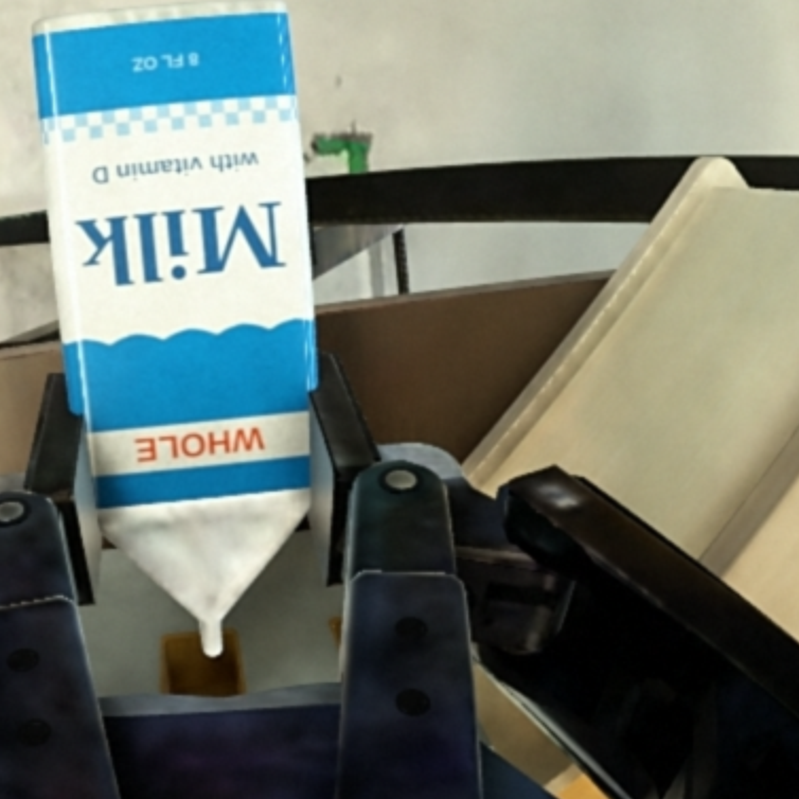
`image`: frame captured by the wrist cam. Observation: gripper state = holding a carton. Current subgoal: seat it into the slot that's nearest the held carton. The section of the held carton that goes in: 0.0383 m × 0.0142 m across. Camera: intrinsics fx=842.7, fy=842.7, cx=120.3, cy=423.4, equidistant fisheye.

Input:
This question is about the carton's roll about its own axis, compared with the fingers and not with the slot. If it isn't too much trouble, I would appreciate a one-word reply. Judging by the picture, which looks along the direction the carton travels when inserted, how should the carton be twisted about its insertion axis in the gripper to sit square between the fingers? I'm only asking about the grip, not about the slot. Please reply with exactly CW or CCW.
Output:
CW

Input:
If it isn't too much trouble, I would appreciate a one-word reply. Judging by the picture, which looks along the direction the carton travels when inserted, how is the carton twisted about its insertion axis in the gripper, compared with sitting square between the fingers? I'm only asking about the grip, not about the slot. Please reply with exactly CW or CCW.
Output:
CCW

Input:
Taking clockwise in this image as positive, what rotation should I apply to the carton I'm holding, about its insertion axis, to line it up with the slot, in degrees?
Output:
+1.9°

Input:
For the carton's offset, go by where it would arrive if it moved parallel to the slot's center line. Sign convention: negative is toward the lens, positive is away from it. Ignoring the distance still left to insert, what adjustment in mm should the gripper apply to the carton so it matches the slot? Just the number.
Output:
2.1

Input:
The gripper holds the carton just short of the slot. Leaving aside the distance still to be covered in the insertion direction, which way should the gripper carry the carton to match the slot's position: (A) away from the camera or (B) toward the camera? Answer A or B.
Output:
A

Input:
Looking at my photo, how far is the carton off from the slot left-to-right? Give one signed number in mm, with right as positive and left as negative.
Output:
+1.8 mm

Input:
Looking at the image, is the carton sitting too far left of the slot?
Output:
No

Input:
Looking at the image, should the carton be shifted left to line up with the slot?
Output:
Yes
